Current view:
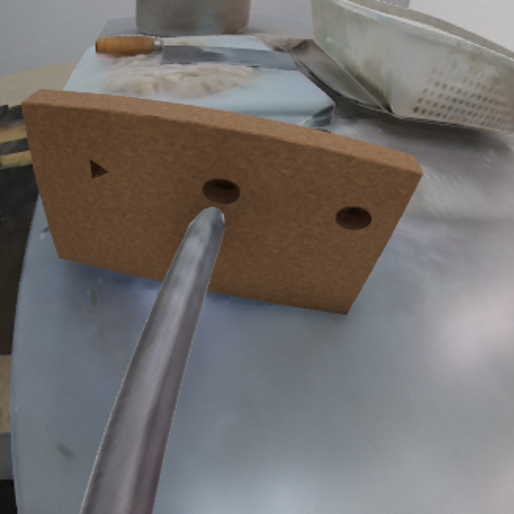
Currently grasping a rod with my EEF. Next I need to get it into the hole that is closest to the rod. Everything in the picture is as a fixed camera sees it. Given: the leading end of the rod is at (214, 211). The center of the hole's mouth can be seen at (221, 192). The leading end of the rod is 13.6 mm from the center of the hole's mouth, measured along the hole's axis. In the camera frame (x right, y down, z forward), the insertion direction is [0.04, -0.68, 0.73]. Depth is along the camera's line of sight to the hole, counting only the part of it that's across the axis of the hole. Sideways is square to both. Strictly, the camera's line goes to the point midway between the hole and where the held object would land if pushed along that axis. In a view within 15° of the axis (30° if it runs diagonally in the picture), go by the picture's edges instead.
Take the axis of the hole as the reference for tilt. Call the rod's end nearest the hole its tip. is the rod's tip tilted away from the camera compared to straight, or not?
yes
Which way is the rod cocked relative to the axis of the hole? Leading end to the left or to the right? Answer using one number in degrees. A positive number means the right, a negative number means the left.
2
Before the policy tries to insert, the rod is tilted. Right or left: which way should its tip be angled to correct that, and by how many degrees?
Left, 2 degrees
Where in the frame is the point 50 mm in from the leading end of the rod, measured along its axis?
(183, 292)
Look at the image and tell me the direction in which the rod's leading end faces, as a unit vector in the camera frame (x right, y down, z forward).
[0.03, -0.59, 0.81]
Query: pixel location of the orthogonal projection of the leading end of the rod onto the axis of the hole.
(214, 210)
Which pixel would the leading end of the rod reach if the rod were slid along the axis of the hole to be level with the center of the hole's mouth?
(220, 192)
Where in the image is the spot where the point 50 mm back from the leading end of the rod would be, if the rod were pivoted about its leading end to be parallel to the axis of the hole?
(185, 304)
